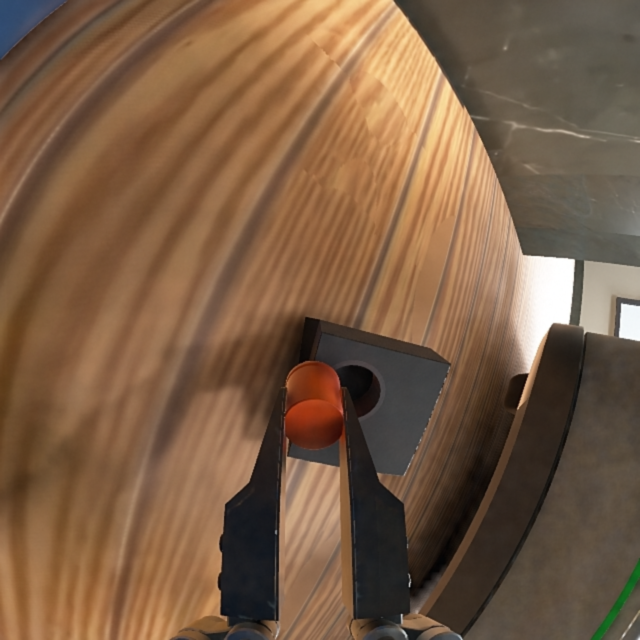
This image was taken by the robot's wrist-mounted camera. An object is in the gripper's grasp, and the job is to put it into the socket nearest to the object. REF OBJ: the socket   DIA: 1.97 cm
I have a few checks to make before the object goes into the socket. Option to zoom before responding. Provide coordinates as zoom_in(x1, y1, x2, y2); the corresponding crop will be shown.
zoom_in(200, 290, 440, 530)
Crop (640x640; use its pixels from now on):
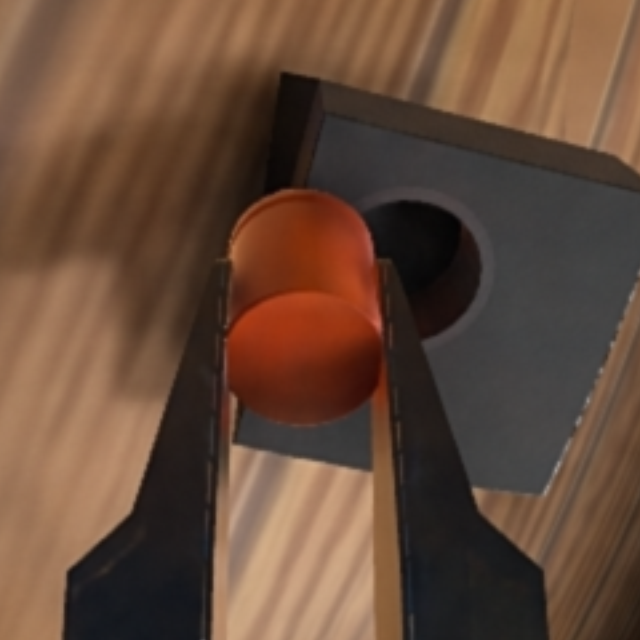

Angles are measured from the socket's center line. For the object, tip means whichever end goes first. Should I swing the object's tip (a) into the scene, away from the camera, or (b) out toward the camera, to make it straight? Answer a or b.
a

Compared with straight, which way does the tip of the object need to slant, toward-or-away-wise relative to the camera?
Away from the camera

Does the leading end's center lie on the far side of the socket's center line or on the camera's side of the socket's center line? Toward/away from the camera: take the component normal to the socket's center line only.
camera's side
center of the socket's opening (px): (404, 274)
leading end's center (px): (300, 253)
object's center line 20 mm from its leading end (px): (303, 342)
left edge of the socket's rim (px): (325, 287)
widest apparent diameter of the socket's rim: 158 px
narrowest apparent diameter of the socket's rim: 141 px
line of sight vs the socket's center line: 25°
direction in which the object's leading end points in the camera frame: [-0.03, -0.25, 0.97]

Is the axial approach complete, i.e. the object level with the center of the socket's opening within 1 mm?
yes
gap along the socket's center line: 1 mm
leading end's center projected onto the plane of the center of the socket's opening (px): (300, 251)
